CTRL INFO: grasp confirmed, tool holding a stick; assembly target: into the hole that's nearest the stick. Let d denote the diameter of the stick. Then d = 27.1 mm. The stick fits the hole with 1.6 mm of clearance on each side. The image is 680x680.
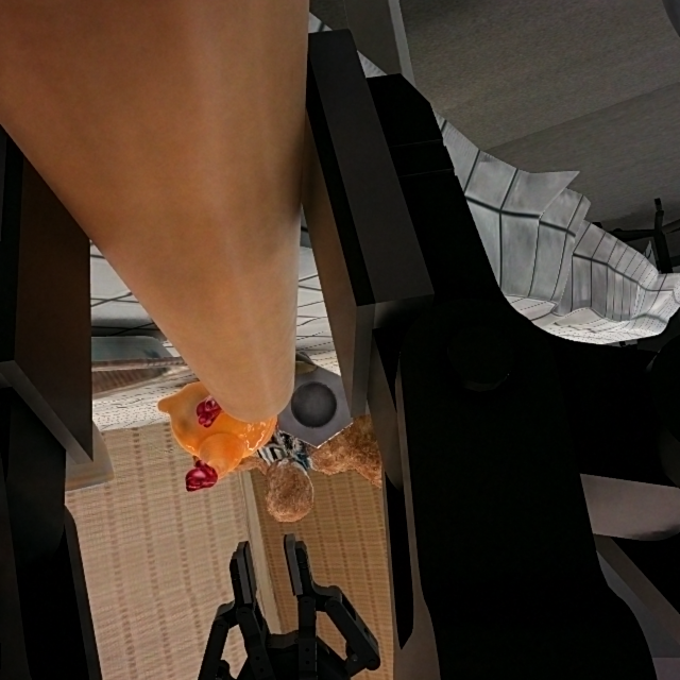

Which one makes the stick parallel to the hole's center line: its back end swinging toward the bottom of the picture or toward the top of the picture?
Down
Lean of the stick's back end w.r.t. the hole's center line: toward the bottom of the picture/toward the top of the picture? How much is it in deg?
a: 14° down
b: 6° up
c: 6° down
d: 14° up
b
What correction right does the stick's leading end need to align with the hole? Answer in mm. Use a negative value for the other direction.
6.5
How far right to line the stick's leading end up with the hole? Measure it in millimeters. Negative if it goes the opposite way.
6.5
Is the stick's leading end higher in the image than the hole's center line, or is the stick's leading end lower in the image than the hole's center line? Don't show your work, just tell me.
Higher
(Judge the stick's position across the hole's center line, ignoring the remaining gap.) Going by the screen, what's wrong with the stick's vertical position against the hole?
It's high
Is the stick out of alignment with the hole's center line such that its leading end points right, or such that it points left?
Left
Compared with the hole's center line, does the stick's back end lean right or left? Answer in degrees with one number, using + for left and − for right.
-5
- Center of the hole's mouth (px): (313, 404)
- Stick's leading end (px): (253, 382)
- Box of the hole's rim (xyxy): [290, 381, 336, 427]
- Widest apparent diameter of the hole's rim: 46 px
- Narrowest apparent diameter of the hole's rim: 46 px
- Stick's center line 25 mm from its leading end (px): (249, 370)
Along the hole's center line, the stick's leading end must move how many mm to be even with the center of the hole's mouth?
Unclear when looking along the axis: probably 226 to 276 mm. A side view would help.
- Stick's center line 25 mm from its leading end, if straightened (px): (242, 378)
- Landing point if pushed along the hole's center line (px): (303, 400)
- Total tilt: 8°
